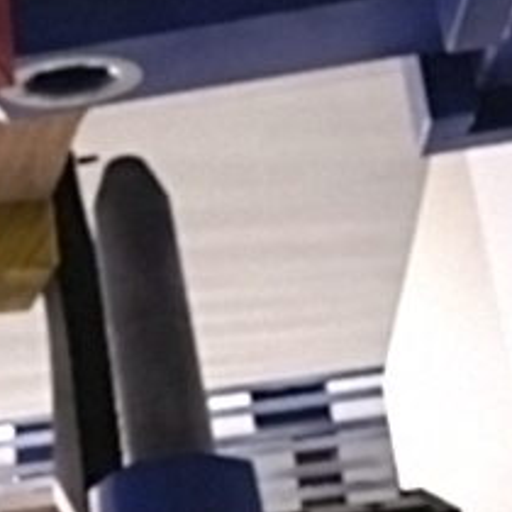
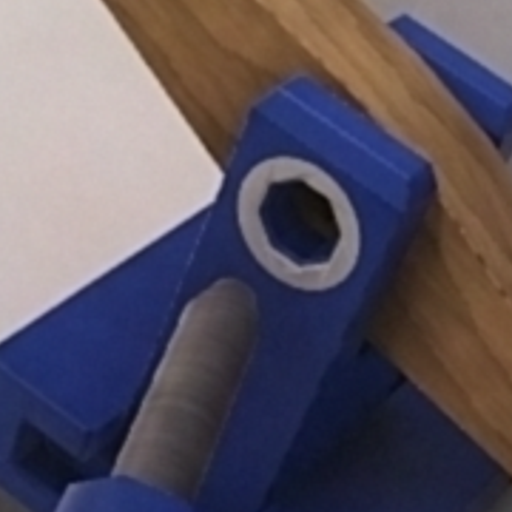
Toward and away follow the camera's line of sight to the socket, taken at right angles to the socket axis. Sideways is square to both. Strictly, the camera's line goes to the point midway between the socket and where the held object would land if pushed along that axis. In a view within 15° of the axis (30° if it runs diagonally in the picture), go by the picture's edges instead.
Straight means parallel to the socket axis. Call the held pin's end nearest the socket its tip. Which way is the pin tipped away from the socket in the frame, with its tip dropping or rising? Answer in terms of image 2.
rising
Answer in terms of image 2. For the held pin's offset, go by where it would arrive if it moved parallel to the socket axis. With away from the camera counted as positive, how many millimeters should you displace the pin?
-4 mm
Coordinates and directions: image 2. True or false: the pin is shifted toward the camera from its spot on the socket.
False
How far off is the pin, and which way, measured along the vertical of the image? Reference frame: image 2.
2 mm toward the bottom
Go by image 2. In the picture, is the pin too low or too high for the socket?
It's too low in the picture.
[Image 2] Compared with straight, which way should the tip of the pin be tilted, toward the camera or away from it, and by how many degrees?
Toward the camera, 5°
